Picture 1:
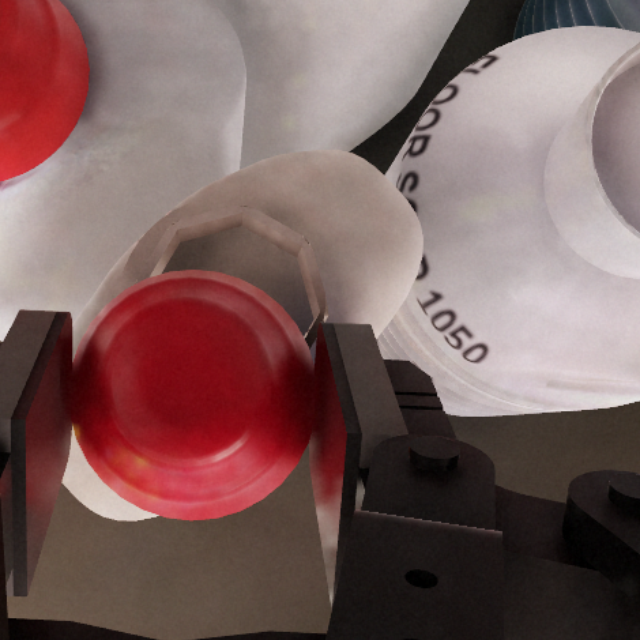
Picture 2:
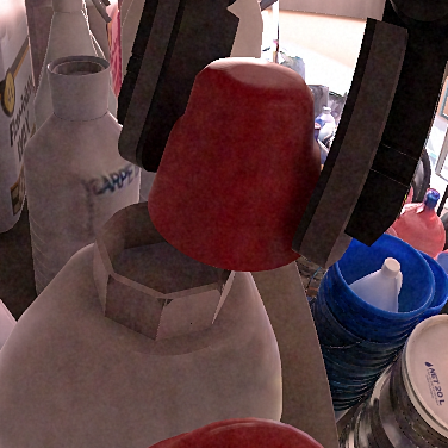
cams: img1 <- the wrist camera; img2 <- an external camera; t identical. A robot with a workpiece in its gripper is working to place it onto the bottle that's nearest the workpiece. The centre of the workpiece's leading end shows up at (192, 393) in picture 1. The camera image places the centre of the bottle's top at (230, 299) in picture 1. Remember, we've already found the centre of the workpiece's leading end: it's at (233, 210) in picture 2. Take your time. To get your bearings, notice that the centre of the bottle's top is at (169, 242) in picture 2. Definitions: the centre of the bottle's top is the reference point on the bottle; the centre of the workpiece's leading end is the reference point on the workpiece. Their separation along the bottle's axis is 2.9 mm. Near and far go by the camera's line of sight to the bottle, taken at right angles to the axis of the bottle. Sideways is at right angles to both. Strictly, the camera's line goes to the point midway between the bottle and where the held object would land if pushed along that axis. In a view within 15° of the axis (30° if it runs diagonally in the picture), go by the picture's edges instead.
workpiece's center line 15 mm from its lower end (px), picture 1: (189, 388)
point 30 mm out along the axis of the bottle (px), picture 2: (185, 92)
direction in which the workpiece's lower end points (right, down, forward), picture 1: [0.04, 0.14, 0.99]
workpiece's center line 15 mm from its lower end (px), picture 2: (246, 143)
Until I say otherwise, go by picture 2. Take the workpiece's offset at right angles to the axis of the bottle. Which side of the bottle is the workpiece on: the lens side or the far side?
the far side
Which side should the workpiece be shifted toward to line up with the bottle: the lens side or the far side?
the lens side
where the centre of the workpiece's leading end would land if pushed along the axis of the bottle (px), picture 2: (230, 222)
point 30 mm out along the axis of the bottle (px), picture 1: (232, 271)
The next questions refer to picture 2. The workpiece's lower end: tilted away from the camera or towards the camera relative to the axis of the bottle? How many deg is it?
1° away
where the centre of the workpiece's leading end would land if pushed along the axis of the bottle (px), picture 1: (193, 394)
